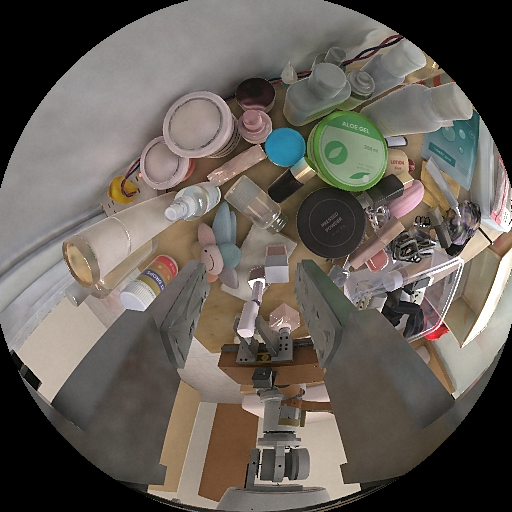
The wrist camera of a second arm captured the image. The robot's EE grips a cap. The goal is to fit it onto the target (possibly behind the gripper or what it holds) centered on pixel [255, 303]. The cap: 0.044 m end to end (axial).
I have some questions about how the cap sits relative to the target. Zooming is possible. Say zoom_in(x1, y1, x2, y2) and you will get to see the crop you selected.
zoom_in(200, 260, 300, 360)
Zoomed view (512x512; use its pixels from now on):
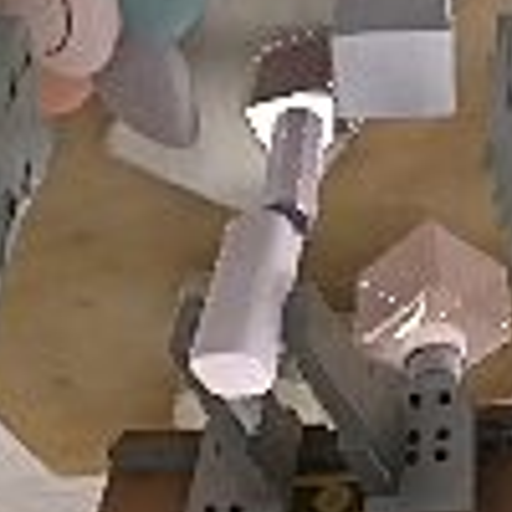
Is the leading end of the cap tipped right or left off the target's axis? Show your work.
Leading end at (264, 235)
30 mm back along its center line: (241, 328)
If it were straight, that would be at (250, 326)
The difference has a component of 8.1 px left
At about 4.52 px/mm, that's 8.1 / 4.52 = 1.8 mm
Its tail end leans asin(1.8 / 30) = 3° that way, so its leading end points right
So: Right
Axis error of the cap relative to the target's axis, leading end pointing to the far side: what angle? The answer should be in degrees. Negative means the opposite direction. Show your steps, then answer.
If it were straight, the cap would be seen about 44° from end-on
It's seen about 47° from end-on
Its tail end leans 47 - 44 = 3° to the far side, so its leading end points to the near side
So: -3
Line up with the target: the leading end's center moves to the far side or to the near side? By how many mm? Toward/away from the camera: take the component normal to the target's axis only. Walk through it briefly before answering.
Leading end at (264, 235), target at (286, 221)
Gap along the axis ≈ 3.0 mm
Pushed straight on, it lands at (266, 227)
Its miss has a component of 8.4 px to the far side
Scale that way ≈ 2.92 px/mm
Offset = 8.4 / 2.92 = 2.9 mm
So: 2.9 mm to the near side
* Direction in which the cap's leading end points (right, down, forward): [0.15, -0.49, 0.86]
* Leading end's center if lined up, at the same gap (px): (285, 229)
